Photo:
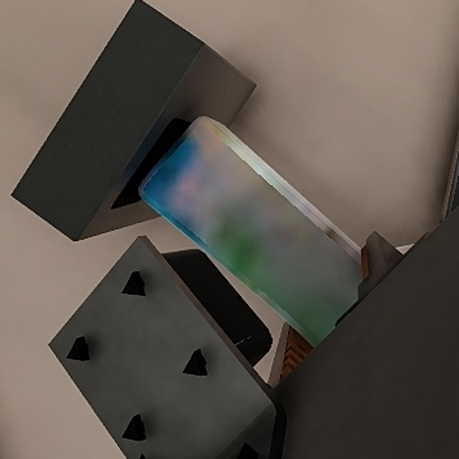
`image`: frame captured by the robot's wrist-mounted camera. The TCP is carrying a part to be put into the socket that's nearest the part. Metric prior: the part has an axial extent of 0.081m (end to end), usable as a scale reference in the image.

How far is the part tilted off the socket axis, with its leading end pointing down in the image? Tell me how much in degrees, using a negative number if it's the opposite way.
-6
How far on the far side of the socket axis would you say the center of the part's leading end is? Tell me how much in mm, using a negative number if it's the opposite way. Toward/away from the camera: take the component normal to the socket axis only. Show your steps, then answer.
Leading end at [175, 151], socket at [153, 163]
Gap along the axis ≈ 2.3 mm
Pushed straight in, it lands at [169, 147]
Its miss has a component of 3.5 px away from the camera
Scale that way ≈ 0.85 px/mm
Offset = 3.5 / 0.85 = 4.1 mm
=> 4.1
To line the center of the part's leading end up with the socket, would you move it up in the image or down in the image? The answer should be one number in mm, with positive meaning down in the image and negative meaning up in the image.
6.8
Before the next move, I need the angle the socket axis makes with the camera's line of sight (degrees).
75
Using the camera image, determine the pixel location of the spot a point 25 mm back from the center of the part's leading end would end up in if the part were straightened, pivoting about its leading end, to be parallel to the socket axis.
[242, 198]
